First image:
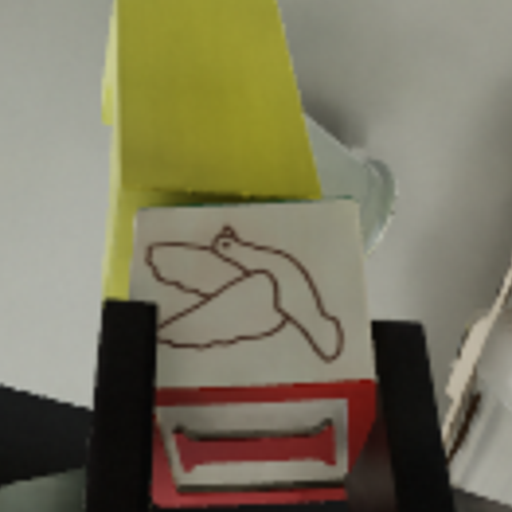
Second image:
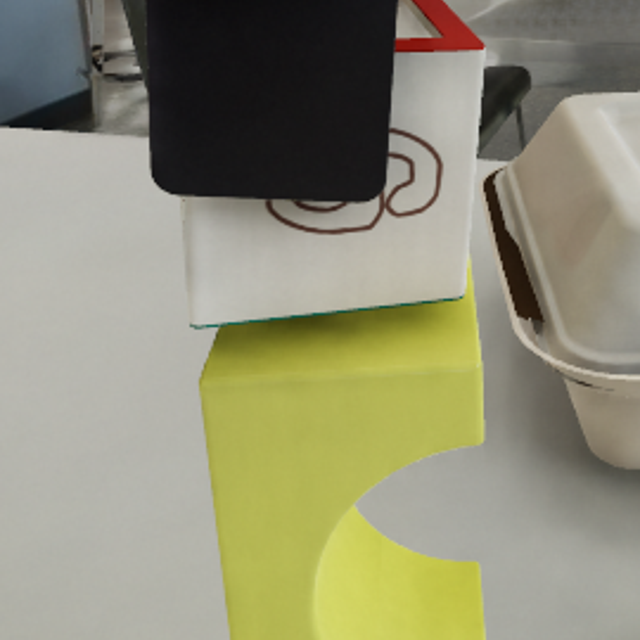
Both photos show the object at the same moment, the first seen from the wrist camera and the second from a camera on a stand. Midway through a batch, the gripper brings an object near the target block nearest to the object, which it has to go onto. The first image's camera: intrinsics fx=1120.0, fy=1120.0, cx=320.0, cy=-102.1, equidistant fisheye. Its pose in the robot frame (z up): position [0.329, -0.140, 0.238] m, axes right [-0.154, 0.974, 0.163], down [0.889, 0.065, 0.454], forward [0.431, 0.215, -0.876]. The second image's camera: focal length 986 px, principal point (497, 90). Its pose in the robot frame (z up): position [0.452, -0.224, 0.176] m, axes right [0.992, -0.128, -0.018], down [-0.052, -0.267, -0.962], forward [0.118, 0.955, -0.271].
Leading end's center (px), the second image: (313, 245)
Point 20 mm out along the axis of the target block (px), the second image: (339, 139)
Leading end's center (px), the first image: (253, 272)
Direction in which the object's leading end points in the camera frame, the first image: [-0.05, -0.52, 0.85]

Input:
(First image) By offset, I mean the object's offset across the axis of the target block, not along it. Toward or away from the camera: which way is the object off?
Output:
Toward the camera

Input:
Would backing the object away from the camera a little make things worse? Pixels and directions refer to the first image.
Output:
No
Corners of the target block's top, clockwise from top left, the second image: (243, 254), (469, 243), (483, 362), (194, 378)
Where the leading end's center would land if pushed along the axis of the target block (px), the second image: (316, 283)

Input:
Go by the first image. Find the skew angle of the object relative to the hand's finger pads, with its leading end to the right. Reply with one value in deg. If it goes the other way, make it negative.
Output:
1

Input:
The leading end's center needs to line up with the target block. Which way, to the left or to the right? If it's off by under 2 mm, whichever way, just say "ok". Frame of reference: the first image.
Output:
Left

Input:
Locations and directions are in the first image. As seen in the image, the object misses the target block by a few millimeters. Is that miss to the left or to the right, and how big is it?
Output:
To the right, 6 mm
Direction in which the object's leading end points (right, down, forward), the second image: [-0.08, 0.93, 0.35]

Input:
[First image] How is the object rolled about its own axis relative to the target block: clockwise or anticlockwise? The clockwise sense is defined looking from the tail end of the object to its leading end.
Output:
Anticlockwise

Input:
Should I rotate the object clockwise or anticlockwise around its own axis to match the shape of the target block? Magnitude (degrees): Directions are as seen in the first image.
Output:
Clockwise, 14°

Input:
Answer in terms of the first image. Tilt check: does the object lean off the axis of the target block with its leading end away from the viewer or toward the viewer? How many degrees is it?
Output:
Toward, 4°

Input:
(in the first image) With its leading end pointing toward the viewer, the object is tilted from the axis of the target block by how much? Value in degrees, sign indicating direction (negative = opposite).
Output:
4
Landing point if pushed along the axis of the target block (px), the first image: (249, 247)
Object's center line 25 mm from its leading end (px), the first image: (255, 419)

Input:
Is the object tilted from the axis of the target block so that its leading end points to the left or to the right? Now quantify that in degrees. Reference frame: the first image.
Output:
Right, 7°

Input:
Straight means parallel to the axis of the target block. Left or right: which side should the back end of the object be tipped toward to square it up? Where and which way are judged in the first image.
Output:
Right
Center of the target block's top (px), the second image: (350, 302)
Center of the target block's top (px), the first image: (209, 266)

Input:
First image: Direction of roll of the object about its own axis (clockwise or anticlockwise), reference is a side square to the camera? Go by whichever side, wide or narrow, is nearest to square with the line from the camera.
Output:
Anticlockwise
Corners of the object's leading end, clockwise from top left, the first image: (134, 206), (357, 195), (358, 327), (162, 336)
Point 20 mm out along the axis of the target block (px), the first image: (222, 370)

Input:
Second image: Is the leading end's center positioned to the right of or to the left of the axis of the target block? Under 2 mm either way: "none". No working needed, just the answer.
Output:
Left
